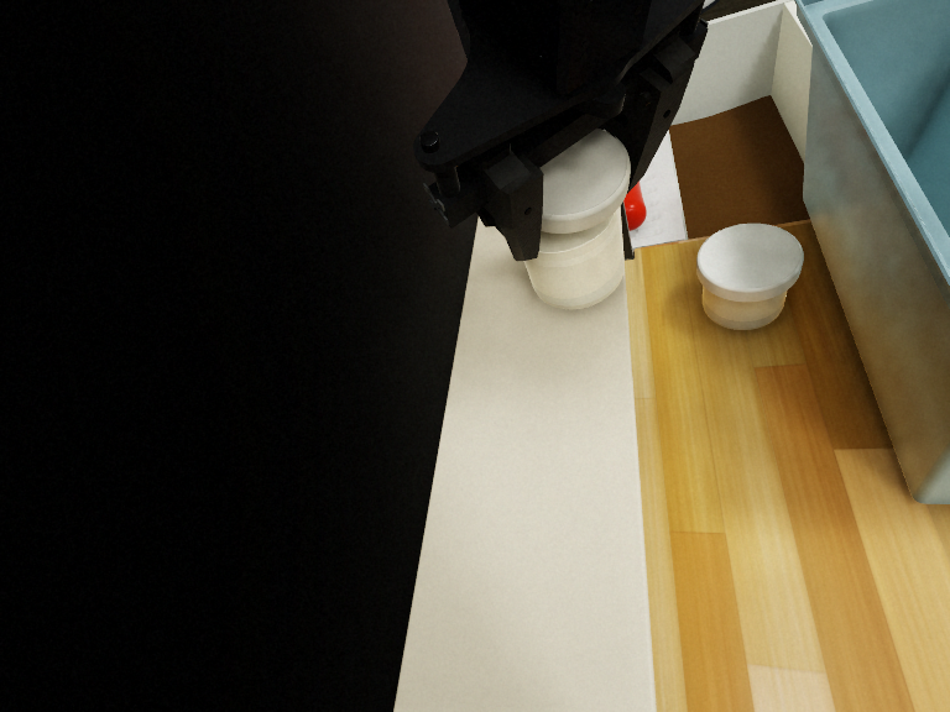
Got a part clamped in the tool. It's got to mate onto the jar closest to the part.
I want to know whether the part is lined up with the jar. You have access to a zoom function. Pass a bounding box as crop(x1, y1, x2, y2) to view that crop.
crop(480, 80, 690, 290)
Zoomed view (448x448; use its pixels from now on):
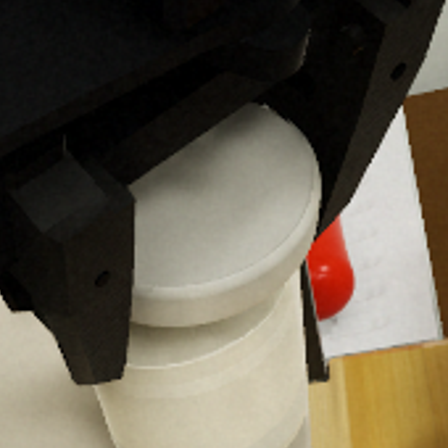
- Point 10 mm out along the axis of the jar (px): (165, 243)
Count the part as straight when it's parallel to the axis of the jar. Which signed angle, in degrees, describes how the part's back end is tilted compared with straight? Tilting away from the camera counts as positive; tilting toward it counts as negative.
-11.5°
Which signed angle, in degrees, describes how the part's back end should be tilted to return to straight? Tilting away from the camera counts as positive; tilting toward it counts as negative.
+11.5°
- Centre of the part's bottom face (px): (182, 223)
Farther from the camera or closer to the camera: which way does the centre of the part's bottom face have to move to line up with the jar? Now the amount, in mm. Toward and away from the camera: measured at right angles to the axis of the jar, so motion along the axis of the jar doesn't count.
2.7 mm closer
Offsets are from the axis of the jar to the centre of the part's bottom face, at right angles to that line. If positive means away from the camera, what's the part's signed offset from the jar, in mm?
+2.7 mm
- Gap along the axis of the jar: 10.9 mm
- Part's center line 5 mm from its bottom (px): (181, 202)
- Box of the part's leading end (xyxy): [54, 128, 316, 328]
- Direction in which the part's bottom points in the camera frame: [0.19, 0.41, 0.89]
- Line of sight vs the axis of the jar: 51.2 degrees
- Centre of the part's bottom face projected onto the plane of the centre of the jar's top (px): (193, 272)
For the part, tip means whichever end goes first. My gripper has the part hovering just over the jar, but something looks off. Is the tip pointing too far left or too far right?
Too far left.
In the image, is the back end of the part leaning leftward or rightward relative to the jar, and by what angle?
Rightward, 7.5°
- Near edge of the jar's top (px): (192, 360)
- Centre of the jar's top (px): (176, 287)
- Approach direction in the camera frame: [0.33, 0.55, 0.76]
